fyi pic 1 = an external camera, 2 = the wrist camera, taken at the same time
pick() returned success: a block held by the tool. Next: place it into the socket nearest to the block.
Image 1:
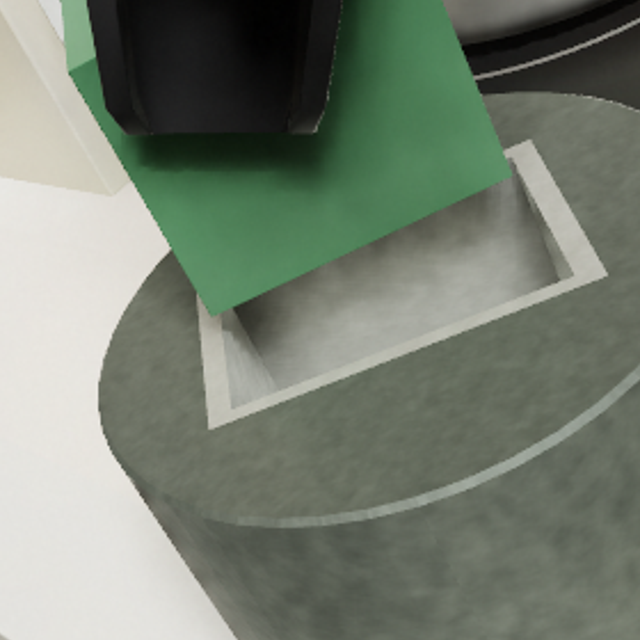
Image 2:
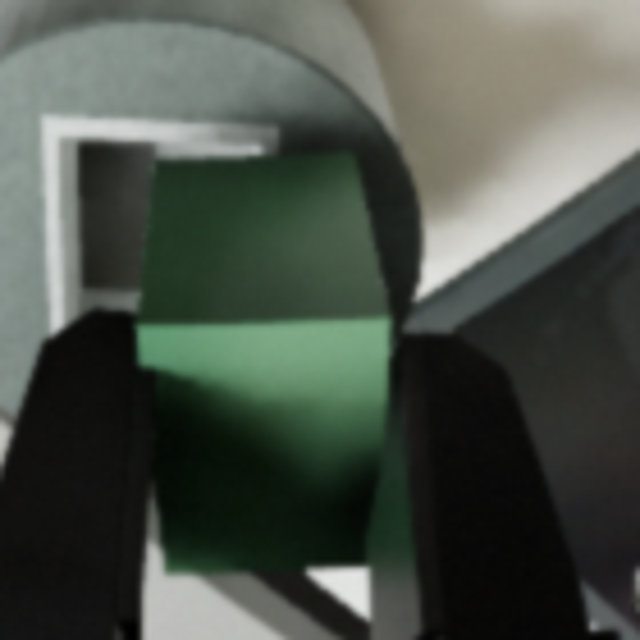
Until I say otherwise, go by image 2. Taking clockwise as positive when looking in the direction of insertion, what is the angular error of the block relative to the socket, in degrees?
-4°
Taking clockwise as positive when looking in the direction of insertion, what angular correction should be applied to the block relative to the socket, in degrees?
4°
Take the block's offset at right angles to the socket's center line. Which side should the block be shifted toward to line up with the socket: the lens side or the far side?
the far side
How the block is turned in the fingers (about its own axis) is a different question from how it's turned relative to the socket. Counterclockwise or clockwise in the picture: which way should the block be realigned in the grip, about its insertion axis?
clockwise
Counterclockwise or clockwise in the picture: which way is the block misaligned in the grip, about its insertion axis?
counterclockwise
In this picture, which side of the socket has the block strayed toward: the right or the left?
It has strayed toward the right.
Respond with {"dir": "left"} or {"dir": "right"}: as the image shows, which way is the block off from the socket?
{"dir": "right"}
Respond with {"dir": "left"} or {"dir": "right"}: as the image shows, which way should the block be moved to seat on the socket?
{"dir": "left"}
